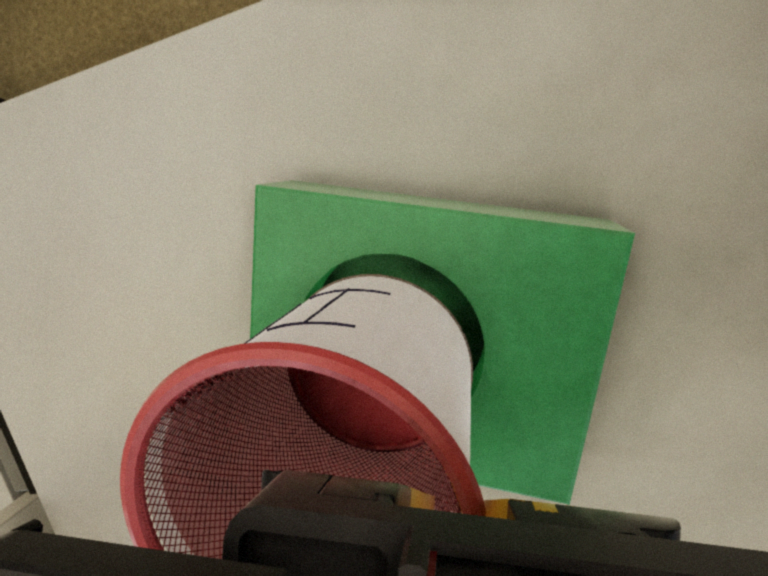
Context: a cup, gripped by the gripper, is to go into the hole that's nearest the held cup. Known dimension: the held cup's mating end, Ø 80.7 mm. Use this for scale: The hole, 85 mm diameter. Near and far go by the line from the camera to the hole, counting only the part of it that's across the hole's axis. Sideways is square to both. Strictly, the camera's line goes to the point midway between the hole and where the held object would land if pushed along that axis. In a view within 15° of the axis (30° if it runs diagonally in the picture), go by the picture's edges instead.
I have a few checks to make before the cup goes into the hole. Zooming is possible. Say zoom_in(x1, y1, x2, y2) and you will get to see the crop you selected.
zoom_in(230, 170, 590, 530)
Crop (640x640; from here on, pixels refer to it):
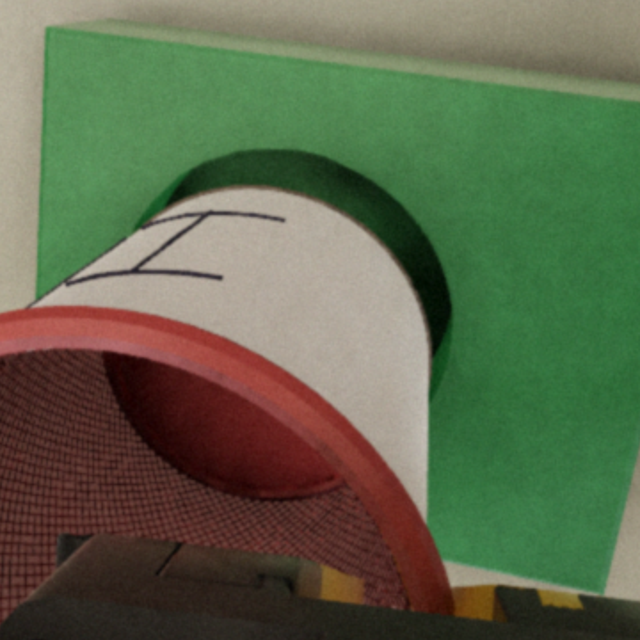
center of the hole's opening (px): (277, 318)
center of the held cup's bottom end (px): (260, 348)
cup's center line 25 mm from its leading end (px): (235, 395)
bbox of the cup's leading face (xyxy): [101, 183, 431, 497]
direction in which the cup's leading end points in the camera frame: [0.20, -0.25, 0.95]
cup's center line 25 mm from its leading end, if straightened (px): (235, 394)
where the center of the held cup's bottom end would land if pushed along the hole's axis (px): (269, 331)
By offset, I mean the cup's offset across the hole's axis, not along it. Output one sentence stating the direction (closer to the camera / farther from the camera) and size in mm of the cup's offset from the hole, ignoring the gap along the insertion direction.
The cup is 4.1 mm farther from the camera.
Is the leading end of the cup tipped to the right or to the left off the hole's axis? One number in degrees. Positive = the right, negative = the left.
0
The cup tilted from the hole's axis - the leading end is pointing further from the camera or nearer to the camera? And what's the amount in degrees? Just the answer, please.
0°
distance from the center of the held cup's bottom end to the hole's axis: 4.1 mm
